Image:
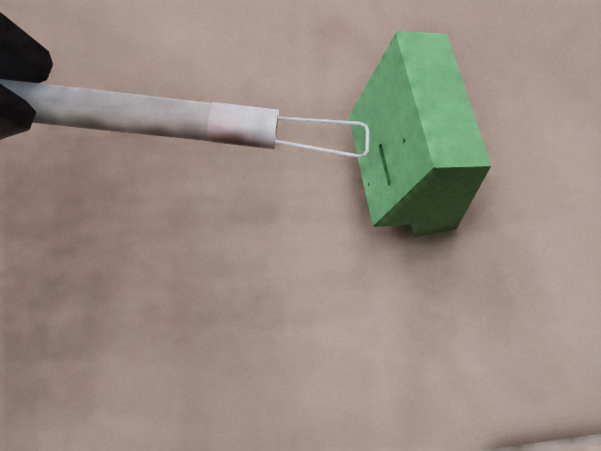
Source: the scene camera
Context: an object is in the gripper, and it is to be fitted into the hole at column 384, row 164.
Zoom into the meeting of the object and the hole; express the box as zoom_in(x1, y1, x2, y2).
zoom_in(180, 20, 400, 240)
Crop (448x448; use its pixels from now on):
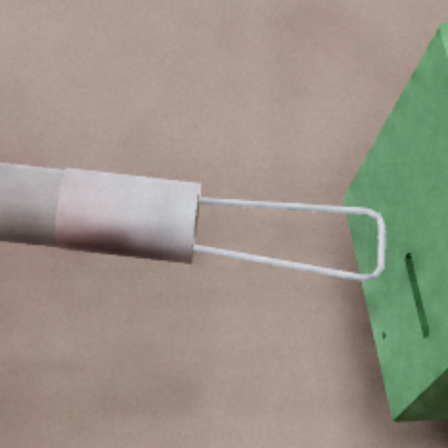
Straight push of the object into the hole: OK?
Not yet. Tilt the object's rear end 7.2 degrees toward the bottom of the picture and 15.4 degrees toward the viewer, pivoting on its leading end. Move the object 7.2 mm toward the bottom of the picture and 6.6 mm toward the viewer. Then push it straight in.
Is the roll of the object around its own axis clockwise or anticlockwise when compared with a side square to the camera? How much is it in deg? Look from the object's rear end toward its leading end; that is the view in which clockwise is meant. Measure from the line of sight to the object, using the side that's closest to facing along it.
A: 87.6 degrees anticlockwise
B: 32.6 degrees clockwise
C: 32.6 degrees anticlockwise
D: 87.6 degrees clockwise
C
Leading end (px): (385, 246)
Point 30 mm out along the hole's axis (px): (216, 300)
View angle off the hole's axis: 63.5 degrees
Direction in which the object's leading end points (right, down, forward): [0.99, 0.10, 0.03]
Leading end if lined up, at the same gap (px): (404, 295)
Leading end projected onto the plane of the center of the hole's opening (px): (397, 246)
